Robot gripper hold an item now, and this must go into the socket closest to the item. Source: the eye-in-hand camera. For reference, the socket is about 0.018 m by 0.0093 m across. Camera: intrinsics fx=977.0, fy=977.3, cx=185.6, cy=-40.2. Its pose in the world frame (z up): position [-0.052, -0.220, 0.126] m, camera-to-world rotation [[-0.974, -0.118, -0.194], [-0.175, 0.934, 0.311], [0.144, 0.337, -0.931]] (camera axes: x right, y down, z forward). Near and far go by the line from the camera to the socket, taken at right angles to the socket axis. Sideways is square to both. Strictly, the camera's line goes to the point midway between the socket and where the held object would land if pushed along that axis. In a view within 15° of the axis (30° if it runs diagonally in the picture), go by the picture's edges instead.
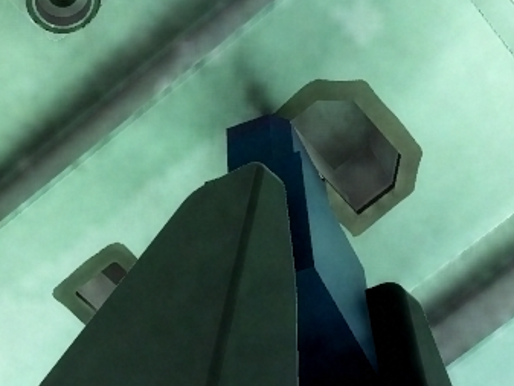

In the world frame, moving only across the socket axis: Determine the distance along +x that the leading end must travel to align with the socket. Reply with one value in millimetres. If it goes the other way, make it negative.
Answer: -11.2

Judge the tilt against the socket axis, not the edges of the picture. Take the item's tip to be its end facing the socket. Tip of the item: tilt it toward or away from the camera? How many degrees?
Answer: Away, 7°

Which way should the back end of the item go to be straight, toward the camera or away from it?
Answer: Toward the camera, by 7°.

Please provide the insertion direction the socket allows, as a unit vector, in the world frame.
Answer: [0.00, 0.00, -1.00]

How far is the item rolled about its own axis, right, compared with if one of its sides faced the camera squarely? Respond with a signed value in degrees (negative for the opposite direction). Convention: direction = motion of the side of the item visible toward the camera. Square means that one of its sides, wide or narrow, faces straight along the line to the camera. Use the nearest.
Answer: -18

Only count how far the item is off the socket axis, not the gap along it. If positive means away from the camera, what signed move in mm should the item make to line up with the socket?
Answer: +7.0 mm

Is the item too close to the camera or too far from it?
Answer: Too close

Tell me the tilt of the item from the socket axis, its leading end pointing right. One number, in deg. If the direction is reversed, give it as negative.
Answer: 13

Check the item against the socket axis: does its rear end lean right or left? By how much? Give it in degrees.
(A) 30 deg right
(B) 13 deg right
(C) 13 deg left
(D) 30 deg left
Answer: C

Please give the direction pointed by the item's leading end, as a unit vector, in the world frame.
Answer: [-0.12, -0.23, -0.97]

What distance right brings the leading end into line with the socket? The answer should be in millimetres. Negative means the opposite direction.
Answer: 8.8

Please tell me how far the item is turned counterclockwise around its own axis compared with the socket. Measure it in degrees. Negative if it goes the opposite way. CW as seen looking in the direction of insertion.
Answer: -11

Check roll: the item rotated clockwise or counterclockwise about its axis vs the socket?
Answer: Clockwise

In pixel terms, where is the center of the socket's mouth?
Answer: [349, 152]

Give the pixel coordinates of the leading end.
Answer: [280, 164]

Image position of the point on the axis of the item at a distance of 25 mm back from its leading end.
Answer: [296, 332]

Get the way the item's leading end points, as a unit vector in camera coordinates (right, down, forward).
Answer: [0.01, -0.52, 0.85]

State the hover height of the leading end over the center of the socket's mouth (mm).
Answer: 5.6 mm

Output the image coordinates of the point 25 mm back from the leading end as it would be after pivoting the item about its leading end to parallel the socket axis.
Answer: [337, 293]

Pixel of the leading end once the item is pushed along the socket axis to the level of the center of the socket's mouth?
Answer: [270, 141]
